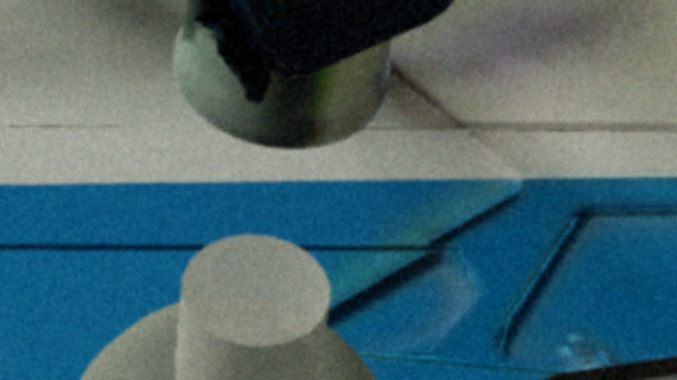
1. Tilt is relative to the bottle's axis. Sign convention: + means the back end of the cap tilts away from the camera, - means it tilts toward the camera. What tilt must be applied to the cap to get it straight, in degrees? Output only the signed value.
-3
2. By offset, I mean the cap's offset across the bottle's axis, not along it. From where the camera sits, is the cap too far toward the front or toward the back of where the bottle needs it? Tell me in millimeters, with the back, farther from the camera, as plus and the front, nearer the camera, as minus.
+6 mm
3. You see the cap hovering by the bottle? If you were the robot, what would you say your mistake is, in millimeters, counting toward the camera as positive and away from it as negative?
-6 mm
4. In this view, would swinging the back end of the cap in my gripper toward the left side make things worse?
No
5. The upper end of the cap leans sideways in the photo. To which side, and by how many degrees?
Right, 3°
